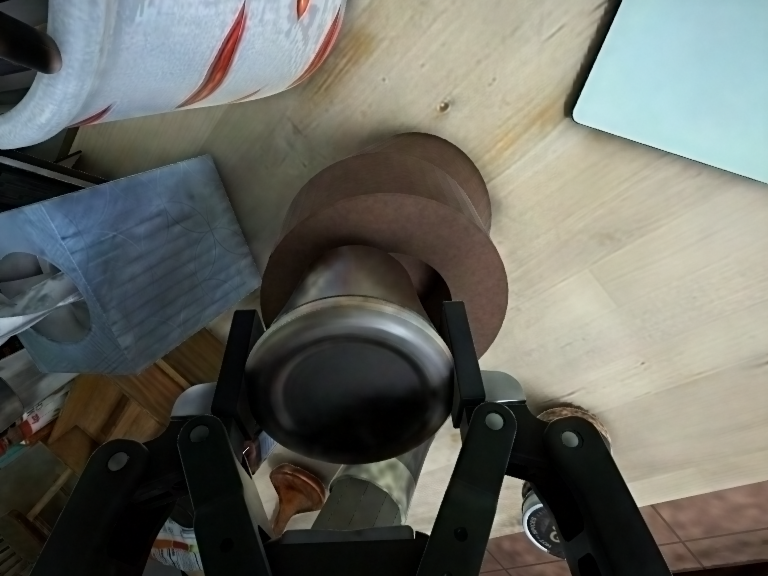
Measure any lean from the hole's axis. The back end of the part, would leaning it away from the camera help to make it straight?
Yes
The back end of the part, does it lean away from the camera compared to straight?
No
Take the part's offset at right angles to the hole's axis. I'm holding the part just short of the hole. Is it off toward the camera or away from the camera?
It's off toward the camera.
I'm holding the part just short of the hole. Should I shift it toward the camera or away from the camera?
I should shift it away from the camera.
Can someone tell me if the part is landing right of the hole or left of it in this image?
It's landing left of it.
